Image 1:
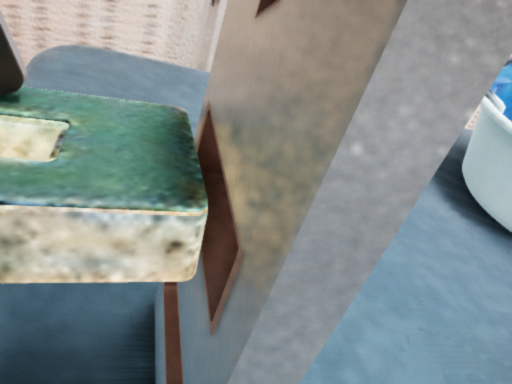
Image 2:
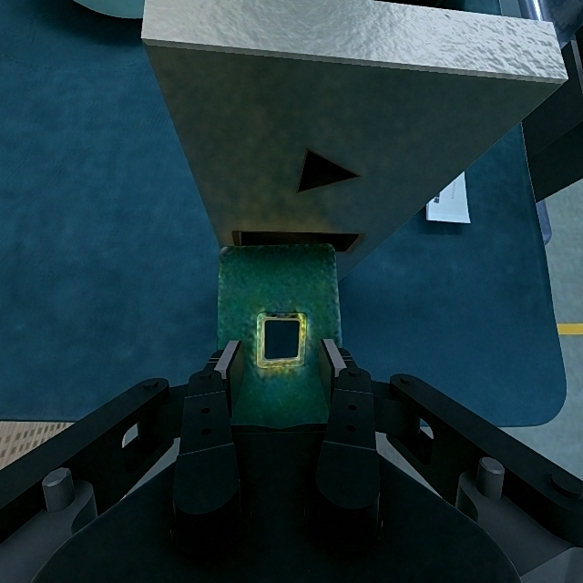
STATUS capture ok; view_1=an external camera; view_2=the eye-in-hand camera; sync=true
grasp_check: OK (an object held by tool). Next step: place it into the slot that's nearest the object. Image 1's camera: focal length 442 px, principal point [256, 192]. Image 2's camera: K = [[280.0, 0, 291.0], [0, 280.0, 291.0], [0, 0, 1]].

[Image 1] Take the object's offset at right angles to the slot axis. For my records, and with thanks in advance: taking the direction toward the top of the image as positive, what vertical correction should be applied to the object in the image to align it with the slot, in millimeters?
-5 mm
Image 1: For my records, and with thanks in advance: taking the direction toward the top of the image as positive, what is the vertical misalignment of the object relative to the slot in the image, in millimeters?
+5 mm
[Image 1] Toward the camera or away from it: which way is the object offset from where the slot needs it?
Away
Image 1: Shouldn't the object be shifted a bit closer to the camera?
Yes
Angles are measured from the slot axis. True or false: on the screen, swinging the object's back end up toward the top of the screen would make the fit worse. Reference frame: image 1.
False
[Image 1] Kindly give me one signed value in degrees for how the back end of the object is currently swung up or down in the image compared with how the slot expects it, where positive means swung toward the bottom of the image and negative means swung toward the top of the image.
+3°
